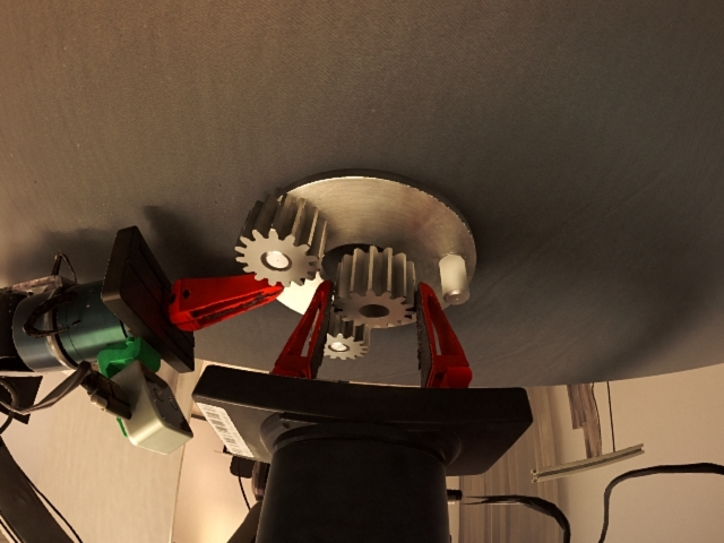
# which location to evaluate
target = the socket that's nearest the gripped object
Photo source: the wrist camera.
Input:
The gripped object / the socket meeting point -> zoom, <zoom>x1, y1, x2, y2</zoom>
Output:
<zoom>270, 140, 510, 380</zoom>
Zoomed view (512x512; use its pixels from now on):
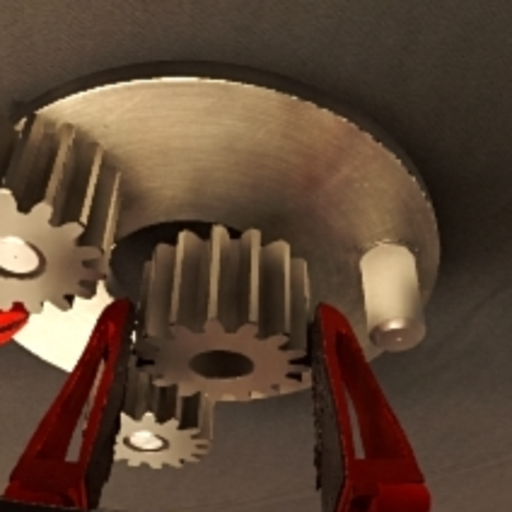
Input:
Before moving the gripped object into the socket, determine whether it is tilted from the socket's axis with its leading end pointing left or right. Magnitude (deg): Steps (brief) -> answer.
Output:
Leading end at (226, 276)
20 mm back along its center line: (222, 345)
If it were straight, that would be at (223, 342)
The difference has a component of 0.5 px left
At about 4.18 px/mm, that's 0.5 / 4.18 = 0.1 mm
Its back end leans asin(0.1 / 20) = 0° that way
Answer: 0 deg
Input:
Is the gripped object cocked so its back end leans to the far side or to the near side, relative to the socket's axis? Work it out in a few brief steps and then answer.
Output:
If it were straight, the gripped object would be seen about 51° from end-on
It's seen about 55° from end-on
Its back end leans 55 - 51 = 4° to the far side, so its leading end points to the near side
Answer: far side
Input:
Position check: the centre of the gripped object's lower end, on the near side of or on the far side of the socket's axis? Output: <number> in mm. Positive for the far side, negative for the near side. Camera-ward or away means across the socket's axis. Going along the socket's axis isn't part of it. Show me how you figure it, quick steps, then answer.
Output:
Leading end at (226, 276), socket at (193, 283)
Gap along the axis ≈ 8.6 mm
Pushed straight in, it lands at (227, 251)
Its miss has a component of 34.2 px to the near side
Scale that way ≈ 2.34 px/mm
Offset = 34.2 / 2.34 = 14.6 mm
Answer: -14.6
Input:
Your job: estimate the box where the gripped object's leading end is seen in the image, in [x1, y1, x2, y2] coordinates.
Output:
[145, 225, 309, 319]
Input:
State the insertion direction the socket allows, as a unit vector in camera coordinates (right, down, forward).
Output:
[0.06, -0.78, 0.62]
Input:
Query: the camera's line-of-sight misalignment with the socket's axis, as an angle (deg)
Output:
52 deg
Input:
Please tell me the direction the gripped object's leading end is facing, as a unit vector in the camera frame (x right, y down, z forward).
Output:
[0.07, -0.82, 0.56]
